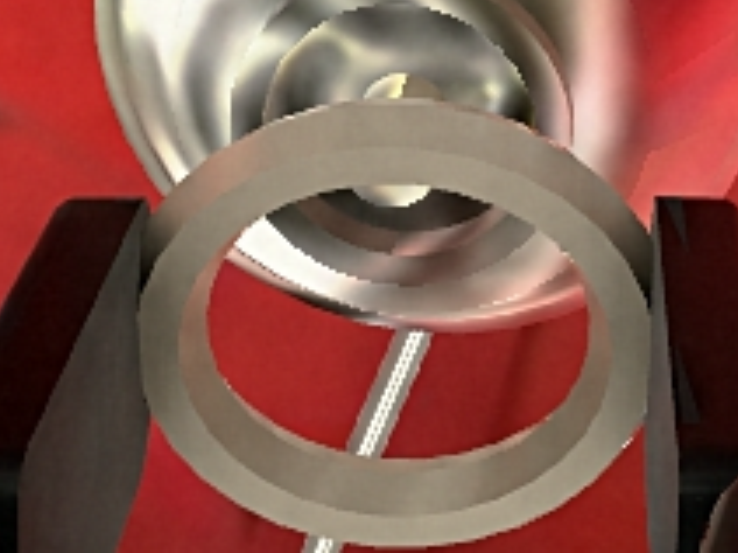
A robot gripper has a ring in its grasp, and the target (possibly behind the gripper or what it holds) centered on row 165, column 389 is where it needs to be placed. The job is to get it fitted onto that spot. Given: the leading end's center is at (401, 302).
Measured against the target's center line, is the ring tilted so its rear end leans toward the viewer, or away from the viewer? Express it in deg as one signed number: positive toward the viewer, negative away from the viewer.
-9
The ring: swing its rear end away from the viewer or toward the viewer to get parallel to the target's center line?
Toward
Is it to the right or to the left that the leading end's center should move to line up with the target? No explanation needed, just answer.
Left
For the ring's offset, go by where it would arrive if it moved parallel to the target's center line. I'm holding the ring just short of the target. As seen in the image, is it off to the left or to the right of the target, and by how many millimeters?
To the right, 4.1 mm
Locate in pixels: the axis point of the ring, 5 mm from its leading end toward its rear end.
(396, 351)
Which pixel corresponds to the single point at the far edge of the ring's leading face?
(340, 491)
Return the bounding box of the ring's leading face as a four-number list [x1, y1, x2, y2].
[137, 88, 662, 496]
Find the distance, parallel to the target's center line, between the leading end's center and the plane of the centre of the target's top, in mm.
18.0 mm
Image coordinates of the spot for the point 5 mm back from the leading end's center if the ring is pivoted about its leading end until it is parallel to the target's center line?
(391, 341)
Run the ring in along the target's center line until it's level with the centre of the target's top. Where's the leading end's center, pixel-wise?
(435, 179)
